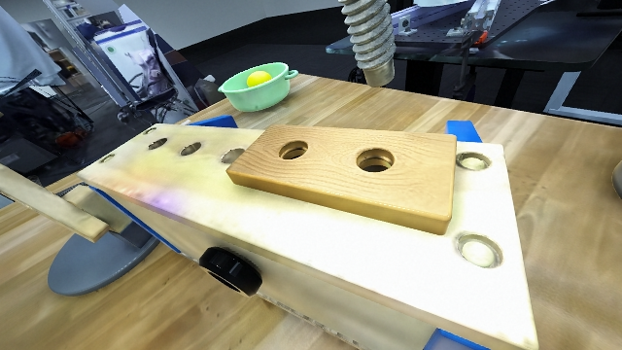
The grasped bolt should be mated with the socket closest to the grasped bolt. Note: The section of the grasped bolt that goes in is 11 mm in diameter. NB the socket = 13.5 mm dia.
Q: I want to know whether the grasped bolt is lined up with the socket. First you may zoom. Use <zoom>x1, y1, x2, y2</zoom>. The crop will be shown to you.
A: <zoom>300, 0, 580, 280</zoom>
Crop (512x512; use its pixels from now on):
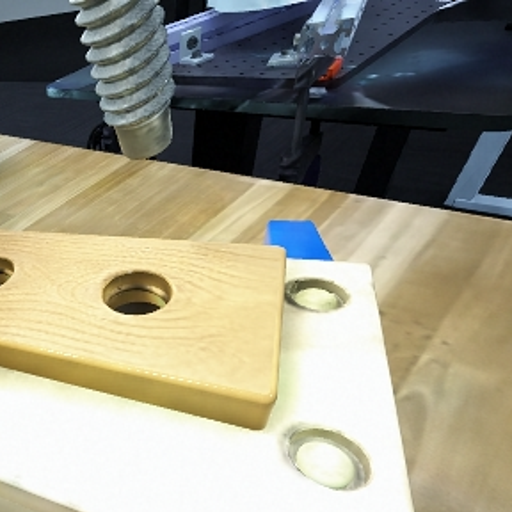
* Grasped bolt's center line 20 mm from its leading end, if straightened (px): (145,2)
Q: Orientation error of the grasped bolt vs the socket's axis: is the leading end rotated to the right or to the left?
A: Right
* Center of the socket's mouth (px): (136,291)
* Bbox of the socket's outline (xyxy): [102, 270, 172, 314]
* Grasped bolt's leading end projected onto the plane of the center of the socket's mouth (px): (148,264)
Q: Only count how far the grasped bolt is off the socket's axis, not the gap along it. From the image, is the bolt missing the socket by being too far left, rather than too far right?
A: No
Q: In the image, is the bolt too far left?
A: No
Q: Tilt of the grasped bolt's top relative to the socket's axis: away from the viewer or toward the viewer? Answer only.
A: Toward
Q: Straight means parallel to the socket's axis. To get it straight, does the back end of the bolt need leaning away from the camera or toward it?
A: Away from the camera
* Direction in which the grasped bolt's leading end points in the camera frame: [0.42, 0.58, 0.70]
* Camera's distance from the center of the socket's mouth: 8.3 cm
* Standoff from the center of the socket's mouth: 25 mm
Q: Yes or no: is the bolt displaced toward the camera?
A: No
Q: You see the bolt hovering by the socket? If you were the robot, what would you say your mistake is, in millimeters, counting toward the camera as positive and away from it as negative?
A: -9 mm
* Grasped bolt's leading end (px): (147,146)
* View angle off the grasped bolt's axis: 60 deg
